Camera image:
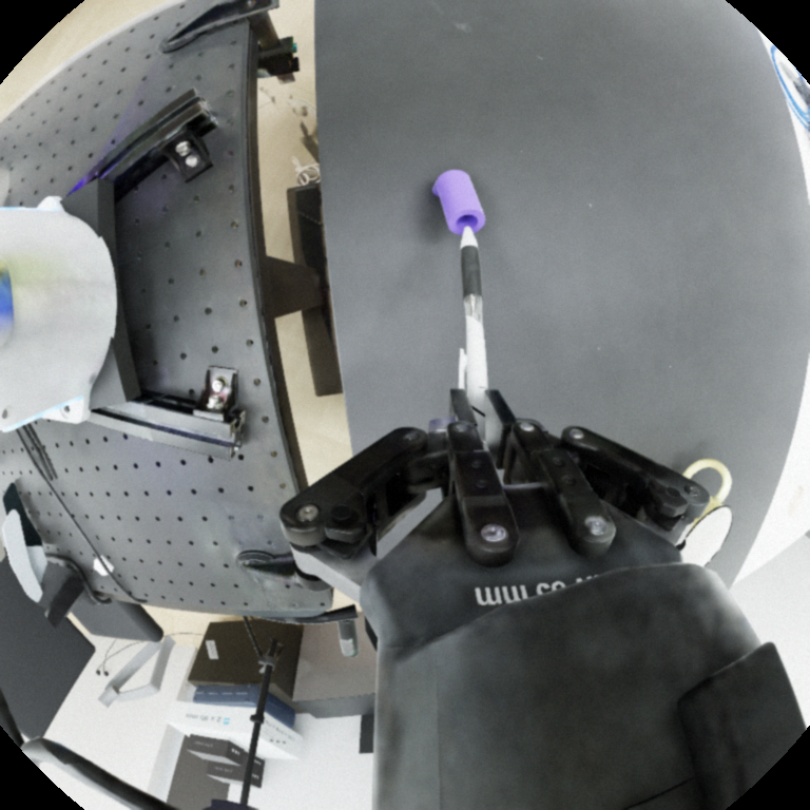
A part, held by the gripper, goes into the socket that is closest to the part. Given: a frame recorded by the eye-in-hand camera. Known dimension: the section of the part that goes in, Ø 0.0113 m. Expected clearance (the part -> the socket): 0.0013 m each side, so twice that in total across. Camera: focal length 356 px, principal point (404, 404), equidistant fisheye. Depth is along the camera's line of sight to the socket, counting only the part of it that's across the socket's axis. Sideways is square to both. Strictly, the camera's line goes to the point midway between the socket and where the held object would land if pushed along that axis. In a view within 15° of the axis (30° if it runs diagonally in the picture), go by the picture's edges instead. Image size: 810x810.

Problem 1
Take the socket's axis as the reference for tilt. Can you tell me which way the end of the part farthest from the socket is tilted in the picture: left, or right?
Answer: Left
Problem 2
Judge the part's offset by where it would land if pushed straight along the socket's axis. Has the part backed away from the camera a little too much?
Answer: Yes
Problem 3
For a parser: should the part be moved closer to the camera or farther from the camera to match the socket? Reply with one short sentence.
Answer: It should be moved closer to the camera.
